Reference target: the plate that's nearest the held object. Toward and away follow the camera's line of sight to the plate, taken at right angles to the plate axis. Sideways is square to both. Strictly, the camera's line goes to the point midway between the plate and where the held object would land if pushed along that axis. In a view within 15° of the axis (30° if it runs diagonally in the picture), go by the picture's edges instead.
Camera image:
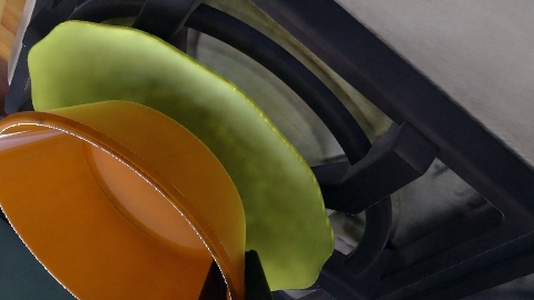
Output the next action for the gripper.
Tilt the held object's back end 2 deg right and 3 deg to the far side, pivoting on its leading end. Move the held object 0.7 mm left and 4.4 mm to the far side. Then push it straight in.
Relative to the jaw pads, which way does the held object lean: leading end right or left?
Right
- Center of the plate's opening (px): (166, 171)
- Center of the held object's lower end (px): (164, 179)
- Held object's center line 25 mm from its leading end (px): (108, 242)
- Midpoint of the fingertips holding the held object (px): (237, 269)
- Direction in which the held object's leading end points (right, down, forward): [0.54, -0.63, 0.56]
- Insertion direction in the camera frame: [0.52, -0.68, 0.51]
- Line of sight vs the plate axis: 61 deg
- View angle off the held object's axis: 59 deg
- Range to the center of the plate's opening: 22.0 cm
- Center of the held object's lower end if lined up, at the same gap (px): (157, 183)
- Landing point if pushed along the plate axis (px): (173, 167)
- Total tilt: 4 deg
